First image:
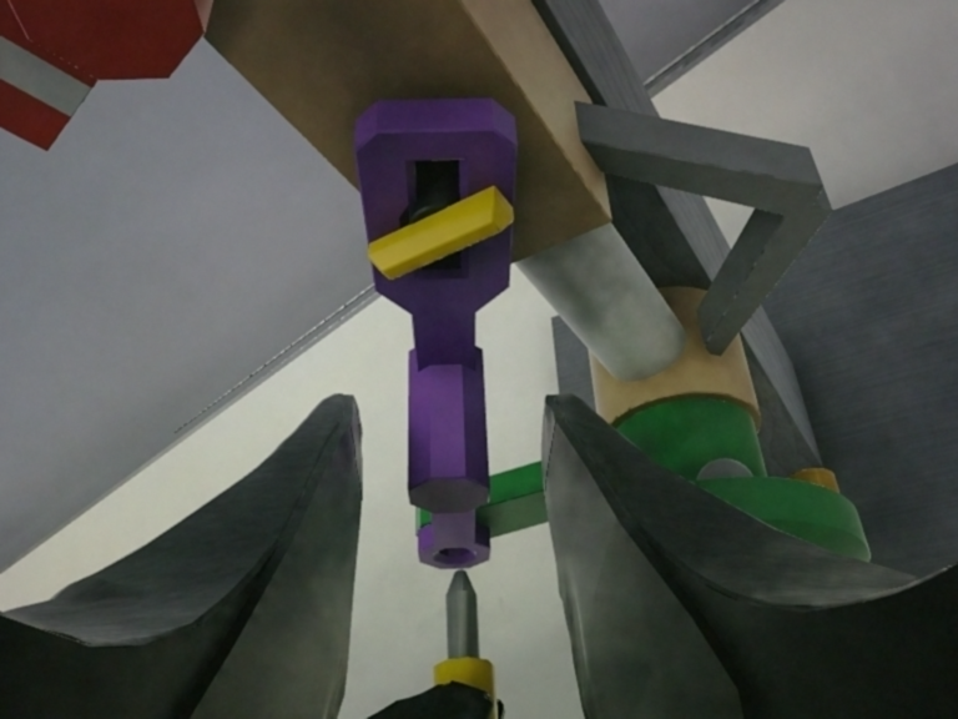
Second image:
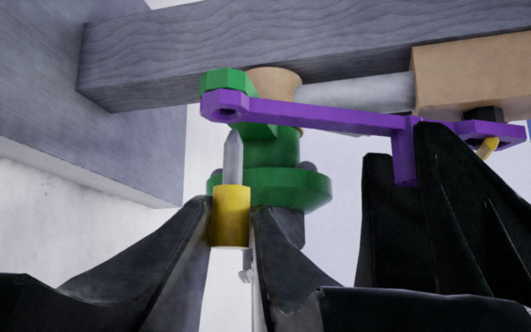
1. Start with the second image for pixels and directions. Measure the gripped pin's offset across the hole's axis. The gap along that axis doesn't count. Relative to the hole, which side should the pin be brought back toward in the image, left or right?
Left

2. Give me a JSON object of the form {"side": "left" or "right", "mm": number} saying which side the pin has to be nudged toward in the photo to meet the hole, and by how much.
{"side": "left", "mm": 3.3}

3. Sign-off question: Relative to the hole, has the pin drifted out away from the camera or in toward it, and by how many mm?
Out away from the camera, 2.0 mm

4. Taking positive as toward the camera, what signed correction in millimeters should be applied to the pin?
+2.0 mm

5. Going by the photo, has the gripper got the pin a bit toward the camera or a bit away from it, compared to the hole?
A bit away from the camera, 2.0 mm.
